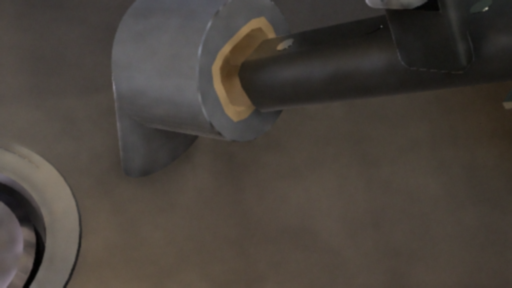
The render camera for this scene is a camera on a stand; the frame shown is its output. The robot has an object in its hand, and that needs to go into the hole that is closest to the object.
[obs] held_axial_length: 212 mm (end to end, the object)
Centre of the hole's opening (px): [249, 68]
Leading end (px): [265, 74]
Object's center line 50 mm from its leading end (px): [369, 56]
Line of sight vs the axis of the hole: 50 degrees
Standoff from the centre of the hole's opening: 4.6 mm
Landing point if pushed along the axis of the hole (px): [255, 73]
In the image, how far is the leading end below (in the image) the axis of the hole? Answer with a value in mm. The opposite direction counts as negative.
1.6
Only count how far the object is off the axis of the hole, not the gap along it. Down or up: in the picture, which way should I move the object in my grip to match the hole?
up
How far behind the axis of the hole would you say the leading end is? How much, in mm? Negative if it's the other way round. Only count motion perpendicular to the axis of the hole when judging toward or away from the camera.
3.9
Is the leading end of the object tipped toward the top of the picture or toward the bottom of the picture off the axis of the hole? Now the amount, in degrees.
Down, 11 degrees
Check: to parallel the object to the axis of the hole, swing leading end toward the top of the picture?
Yes
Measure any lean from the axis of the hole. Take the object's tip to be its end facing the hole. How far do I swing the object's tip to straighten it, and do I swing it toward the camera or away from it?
9°, toward the camera
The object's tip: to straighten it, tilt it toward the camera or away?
Toward, by 9°.
